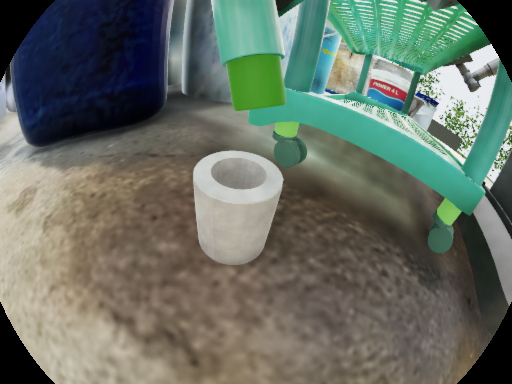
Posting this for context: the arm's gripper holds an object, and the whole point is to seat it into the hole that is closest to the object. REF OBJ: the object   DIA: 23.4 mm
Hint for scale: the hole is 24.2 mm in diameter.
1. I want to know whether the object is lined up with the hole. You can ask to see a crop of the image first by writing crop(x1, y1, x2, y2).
crop(150, 0, 410, 260)
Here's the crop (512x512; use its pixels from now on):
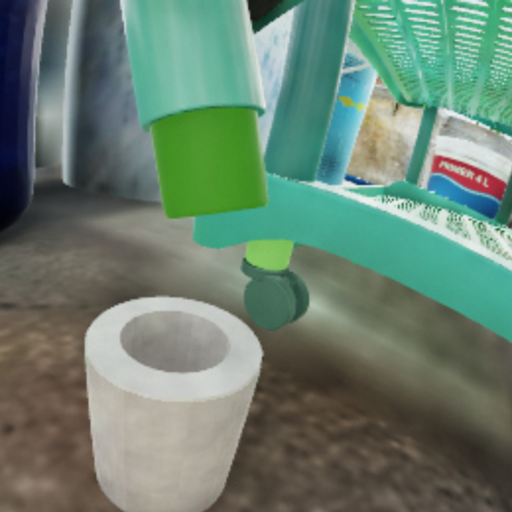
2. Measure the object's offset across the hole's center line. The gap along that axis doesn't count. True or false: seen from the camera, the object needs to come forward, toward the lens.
True
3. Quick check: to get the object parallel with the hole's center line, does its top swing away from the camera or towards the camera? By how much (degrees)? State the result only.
towards, 11 deg
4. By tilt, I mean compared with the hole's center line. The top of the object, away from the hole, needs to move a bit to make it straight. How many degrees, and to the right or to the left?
17° to the right
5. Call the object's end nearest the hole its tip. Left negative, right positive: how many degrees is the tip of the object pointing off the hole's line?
17°
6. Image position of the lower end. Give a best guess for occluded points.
[217, 210]
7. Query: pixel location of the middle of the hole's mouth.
[175, 338]
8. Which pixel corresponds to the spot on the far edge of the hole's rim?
[180, 311]
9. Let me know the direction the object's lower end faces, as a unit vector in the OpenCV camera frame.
[0.14, 0.87, 0.47]
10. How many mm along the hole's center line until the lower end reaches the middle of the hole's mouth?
28.2 mm
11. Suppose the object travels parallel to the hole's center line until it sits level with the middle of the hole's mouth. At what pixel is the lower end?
[196, 333]
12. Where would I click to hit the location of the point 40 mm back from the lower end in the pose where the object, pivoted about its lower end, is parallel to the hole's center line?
[253, 8]
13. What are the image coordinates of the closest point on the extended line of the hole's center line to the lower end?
[191, 210]
